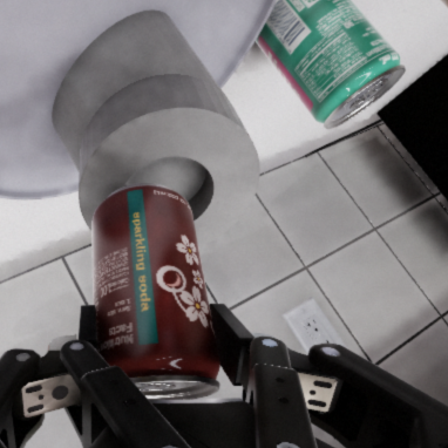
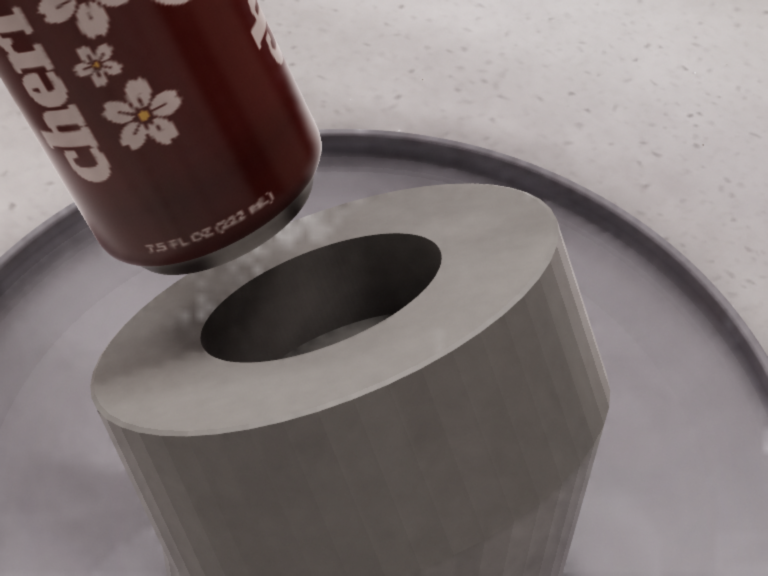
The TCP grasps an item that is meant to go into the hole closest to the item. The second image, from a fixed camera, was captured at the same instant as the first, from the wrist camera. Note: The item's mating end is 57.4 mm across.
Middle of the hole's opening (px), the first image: (166,198)
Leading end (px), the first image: (140,210)
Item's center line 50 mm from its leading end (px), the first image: (147,285)
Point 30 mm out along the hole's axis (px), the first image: (173,230)
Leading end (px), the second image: (224,214)
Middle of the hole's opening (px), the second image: (320,294)
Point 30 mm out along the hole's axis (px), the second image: (274,179)
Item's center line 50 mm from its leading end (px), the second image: (127,34)
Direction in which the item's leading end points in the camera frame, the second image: [0.37, 0.76, 0.53]
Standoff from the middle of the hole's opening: 21.3 mm
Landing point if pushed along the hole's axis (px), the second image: (256,292)
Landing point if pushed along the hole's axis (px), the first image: (137,187)
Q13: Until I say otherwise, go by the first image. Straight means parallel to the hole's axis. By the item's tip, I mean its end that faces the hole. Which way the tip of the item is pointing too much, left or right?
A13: It points too much to the right.
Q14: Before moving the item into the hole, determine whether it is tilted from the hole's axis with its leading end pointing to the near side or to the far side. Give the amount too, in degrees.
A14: Near side, 10°
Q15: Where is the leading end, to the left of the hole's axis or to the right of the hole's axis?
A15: Left
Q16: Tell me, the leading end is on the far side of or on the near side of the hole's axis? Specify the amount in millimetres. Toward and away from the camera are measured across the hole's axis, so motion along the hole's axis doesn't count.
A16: Near side, 13.1 mm
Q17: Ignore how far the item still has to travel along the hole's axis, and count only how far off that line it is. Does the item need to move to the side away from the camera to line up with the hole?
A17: Yes
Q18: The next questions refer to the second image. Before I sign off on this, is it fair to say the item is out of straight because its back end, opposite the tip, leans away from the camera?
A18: No
